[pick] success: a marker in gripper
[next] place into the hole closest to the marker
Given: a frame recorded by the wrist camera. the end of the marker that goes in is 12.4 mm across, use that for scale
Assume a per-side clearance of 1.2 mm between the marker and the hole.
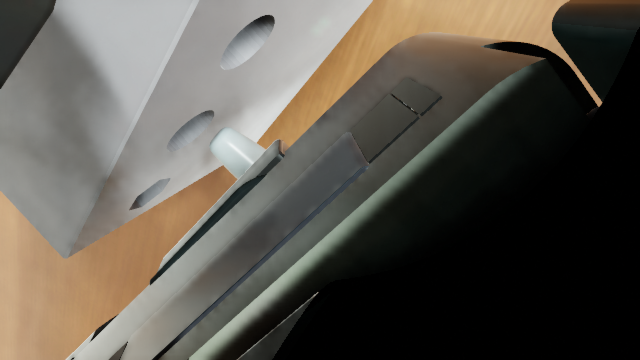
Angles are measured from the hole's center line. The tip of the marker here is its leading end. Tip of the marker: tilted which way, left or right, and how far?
8° to the left
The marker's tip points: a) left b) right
a
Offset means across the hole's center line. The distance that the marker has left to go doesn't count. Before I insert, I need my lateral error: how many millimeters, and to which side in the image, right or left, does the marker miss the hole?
3.8 mm, right
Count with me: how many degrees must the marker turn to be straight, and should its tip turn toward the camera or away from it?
18 degrees, away from the camera.
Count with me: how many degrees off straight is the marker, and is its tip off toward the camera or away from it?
18 degrees, toward the camera.
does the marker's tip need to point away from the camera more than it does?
yes
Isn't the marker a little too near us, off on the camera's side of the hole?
No
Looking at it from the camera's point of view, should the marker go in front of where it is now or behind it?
front
